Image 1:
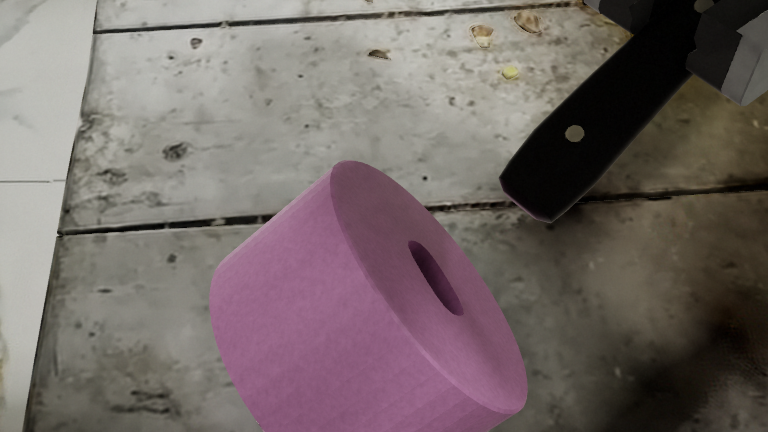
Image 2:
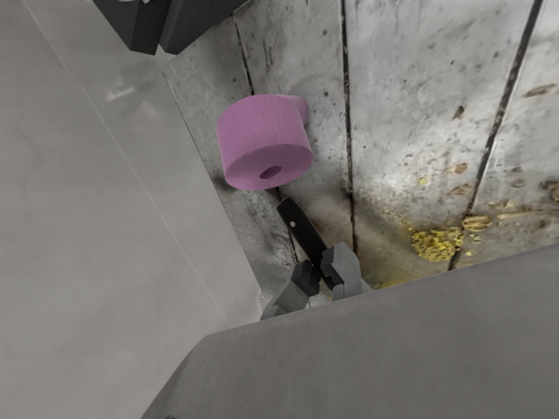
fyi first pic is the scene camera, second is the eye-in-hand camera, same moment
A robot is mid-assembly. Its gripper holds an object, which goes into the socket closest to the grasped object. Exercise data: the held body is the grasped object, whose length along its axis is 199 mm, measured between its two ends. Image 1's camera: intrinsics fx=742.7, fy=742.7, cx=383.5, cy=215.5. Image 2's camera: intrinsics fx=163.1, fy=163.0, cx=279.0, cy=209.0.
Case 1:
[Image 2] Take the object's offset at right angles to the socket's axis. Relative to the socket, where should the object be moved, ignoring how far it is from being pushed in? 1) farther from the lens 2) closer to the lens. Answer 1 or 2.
1
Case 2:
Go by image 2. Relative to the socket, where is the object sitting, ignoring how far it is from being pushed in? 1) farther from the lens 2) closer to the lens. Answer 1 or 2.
2
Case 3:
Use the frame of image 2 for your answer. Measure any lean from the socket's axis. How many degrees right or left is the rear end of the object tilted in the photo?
17° right.
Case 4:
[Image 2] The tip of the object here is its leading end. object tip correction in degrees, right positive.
17
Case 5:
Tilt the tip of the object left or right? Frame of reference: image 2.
Right
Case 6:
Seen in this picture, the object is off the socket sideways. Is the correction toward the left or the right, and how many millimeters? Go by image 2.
Toward the left, 4 mm
